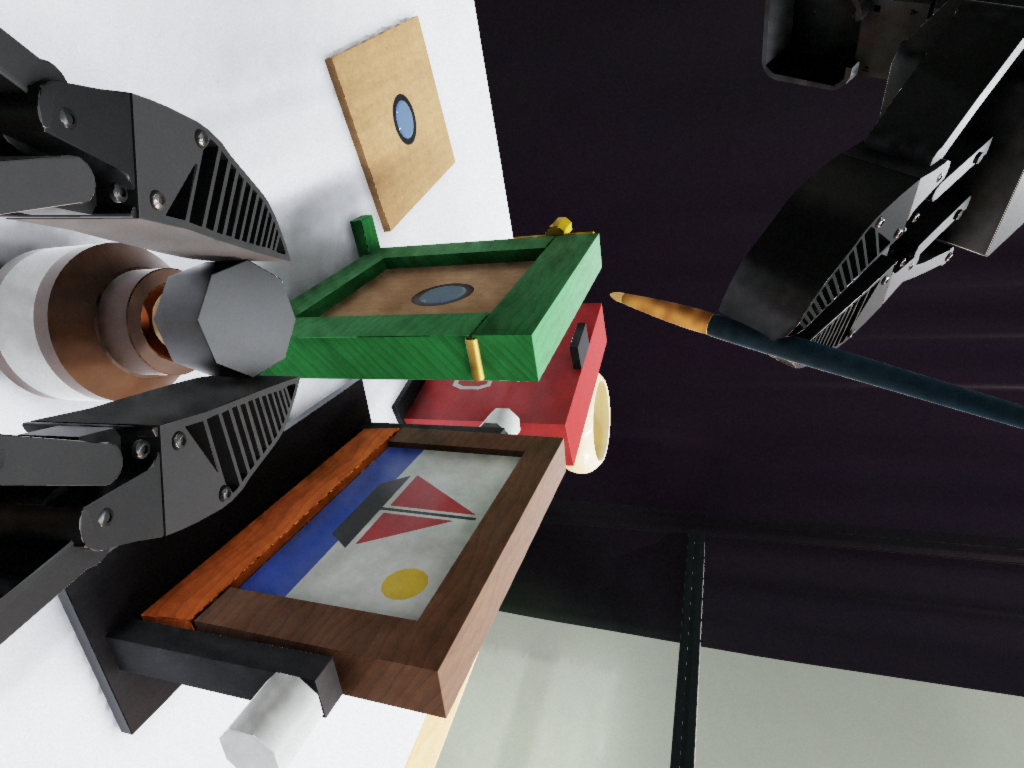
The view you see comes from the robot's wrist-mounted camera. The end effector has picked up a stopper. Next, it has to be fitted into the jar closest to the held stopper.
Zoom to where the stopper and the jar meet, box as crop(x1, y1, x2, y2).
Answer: crop(50, 100, 400, 450)
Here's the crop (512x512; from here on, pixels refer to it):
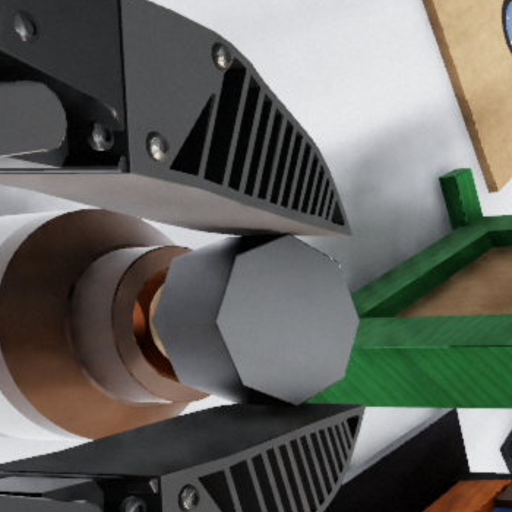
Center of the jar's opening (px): x=184, y=324
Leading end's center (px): x=194, y=321
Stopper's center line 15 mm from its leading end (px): x=244, y=321
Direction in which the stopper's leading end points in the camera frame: [-0.89, -0.04, 0.46]
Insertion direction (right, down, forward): [-0.94, -0.01, 0.34]
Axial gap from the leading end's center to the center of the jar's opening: 14.2 mm
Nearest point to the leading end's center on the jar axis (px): x=234, y=323
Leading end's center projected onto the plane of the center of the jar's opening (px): x=142, y=323
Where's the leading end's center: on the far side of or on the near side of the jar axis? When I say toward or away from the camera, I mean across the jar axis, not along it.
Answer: Near side
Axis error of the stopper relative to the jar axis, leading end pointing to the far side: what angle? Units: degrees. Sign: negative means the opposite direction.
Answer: 7.9
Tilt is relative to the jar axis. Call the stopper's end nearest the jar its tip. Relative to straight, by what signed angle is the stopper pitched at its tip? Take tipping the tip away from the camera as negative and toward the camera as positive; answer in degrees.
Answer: -7.9°
